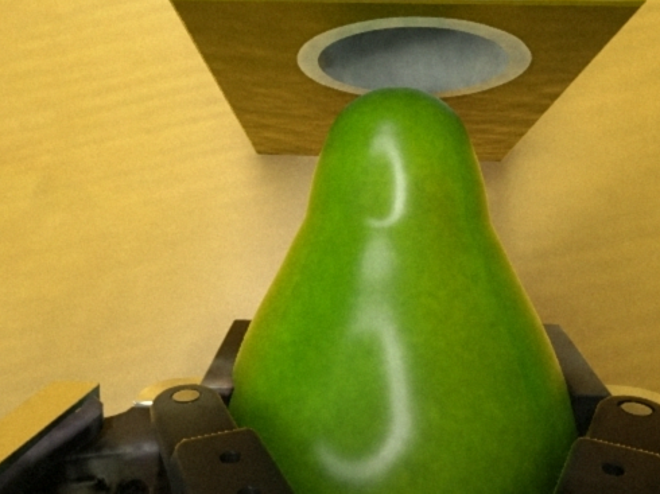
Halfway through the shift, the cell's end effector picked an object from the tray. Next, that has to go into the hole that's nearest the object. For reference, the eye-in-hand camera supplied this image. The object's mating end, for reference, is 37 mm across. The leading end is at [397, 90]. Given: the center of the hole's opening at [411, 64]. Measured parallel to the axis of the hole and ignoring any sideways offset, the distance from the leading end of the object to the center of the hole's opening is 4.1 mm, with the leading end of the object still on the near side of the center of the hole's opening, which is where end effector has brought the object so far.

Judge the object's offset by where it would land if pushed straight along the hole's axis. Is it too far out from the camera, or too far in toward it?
Too far out from the camera, 5.0 mm.

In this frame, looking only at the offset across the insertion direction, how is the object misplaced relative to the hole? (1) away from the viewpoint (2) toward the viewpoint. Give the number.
1

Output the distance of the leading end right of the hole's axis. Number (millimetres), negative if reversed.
-2.9

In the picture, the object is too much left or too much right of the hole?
Too much left

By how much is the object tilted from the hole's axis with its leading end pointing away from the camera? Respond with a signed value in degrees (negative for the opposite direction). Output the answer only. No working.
-7

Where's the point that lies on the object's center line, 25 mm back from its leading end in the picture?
[396, 209]

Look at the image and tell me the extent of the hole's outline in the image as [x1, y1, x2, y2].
[317, 26, 509, 93]

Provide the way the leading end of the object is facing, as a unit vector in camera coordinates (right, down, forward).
[0.03, -0.98, 0.18]

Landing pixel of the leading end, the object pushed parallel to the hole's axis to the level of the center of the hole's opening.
[397, 72]
